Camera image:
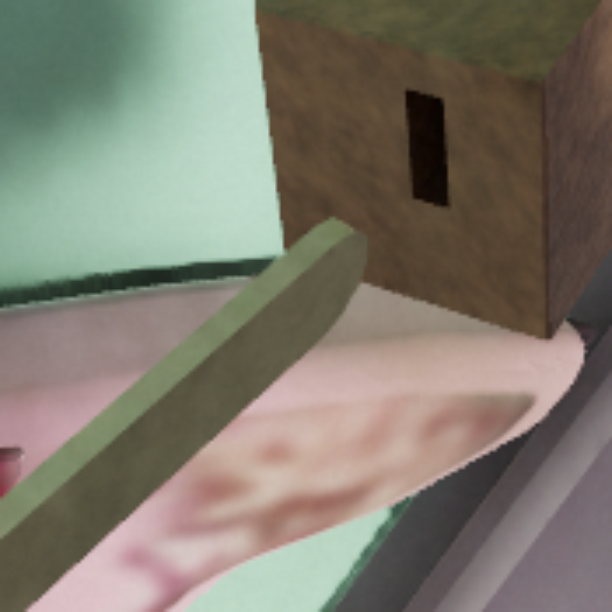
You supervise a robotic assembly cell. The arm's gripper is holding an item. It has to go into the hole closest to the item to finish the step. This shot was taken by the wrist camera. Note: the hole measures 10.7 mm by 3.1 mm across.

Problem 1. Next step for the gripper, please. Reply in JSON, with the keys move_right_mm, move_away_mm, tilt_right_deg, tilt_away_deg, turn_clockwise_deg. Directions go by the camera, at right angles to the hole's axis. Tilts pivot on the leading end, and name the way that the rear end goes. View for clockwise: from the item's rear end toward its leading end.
{"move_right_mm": -0.3, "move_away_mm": 2.4, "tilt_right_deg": 8, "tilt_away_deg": 1, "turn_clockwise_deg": -10}

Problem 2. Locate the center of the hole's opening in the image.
(427, 149)

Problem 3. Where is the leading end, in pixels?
(356, 249)

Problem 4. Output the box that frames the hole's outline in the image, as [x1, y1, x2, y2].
[404, 88, 449, 208]

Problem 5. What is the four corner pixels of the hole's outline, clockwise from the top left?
(404, 88), (443, 98), (449, 208), (412, 197)

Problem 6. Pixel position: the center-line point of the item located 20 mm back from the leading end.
(179, 408)

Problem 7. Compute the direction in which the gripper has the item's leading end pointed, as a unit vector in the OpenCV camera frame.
[0.65, -0.49, 0.58]

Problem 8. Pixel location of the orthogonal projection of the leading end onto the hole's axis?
(340, 263)

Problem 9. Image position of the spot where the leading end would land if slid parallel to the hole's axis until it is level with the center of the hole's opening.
(444, 135)

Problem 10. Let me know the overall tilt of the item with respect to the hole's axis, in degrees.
8.3
